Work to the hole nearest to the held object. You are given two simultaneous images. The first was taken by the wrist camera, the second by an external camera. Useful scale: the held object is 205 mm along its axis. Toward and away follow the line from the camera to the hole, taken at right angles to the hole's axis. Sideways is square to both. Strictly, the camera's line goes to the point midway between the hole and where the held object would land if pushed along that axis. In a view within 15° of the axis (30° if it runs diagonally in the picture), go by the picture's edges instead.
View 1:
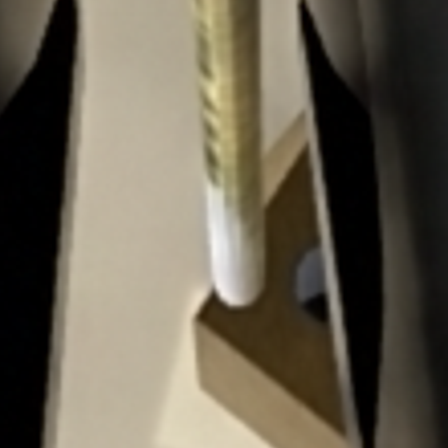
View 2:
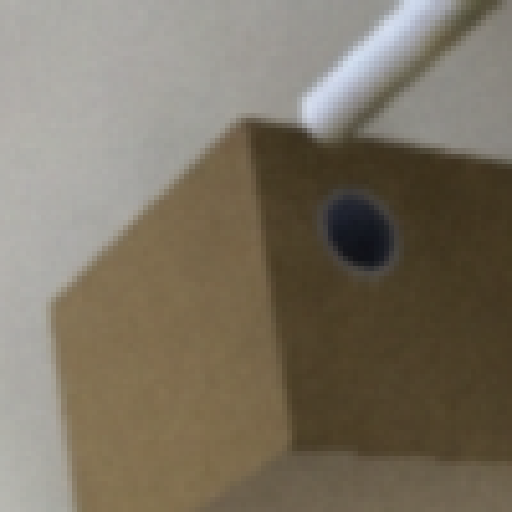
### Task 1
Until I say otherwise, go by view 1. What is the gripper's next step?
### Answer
Tilt the held object's back end 5 degrees toward the bottom of the picture, pivoting on its leading end. Move the held object 8 mm to the right. Then guide it straight in.
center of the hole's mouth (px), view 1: (331, 283)
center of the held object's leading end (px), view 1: (239, 278)
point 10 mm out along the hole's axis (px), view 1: (334, 260)
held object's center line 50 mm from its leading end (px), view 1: (230, 70)
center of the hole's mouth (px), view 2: (359, 232)
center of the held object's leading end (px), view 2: (325, 120)
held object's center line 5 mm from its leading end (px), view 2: (361, 87)
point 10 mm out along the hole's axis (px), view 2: (426, 178)
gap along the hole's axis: 5 mm
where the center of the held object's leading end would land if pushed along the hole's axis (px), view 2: (294, 148)
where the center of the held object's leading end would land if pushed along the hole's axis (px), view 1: (239, 289)
